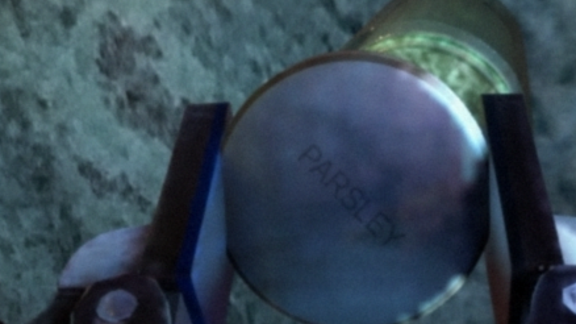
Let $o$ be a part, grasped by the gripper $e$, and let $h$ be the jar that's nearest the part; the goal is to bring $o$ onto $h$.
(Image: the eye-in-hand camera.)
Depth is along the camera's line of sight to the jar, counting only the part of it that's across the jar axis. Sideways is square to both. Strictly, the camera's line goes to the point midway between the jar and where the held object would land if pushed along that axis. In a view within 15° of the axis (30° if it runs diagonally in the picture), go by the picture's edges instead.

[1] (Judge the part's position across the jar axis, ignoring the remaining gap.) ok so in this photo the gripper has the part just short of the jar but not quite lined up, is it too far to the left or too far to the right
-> too far to the left
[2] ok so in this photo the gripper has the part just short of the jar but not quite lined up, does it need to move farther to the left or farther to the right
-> farther to the right
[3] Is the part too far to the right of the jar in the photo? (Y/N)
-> N
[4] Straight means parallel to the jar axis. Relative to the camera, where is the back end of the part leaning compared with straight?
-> Toward the camera
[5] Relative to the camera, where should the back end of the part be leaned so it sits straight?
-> Away from the camera
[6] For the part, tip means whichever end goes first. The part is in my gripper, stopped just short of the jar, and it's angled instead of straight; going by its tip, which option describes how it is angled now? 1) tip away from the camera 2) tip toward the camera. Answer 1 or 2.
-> 1
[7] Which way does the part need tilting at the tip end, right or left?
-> Right
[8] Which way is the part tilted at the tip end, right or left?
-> Left
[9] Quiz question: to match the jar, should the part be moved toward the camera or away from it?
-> Toward it
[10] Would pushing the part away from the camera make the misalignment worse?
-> Yes
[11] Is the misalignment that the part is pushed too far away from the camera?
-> Yes
